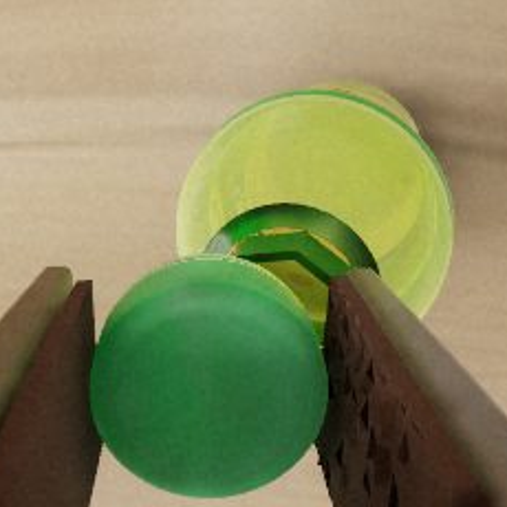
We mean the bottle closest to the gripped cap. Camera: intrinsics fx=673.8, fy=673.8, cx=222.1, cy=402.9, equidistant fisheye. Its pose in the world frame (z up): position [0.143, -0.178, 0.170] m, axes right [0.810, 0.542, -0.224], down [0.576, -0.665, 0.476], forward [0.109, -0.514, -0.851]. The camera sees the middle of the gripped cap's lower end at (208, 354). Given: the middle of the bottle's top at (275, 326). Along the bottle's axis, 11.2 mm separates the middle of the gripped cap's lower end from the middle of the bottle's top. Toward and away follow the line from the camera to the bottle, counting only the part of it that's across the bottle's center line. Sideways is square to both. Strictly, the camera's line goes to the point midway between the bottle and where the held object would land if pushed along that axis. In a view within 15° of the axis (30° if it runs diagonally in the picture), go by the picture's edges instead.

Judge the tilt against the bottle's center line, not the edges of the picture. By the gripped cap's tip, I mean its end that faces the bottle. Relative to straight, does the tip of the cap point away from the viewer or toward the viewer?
away
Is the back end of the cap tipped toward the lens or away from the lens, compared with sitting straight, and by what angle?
Toward the lens, 7°
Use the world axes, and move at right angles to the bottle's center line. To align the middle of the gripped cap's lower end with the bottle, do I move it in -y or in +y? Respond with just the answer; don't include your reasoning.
+y
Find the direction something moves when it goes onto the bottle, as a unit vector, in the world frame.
[0.00, 0.00, -1.00]
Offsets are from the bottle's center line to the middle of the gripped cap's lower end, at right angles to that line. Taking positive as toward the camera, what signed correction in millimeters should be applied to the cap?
+3.5 mm
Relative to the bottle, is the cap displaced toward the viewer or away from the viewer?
Away from the viewer
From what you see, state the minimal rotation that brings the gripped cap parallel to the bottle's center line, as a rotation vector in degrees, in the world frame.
[9, -11, 0]
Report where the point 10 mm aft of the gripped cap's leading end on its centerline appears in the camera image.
(208, 385)
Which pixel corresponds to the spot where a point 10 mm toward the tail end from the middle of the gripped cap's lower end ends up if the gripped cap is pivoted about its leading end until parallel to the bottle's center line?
(189, 387)
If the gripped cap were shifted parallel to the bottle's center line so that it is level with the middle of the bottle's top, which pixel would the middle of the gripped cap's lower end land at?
(226, 324)
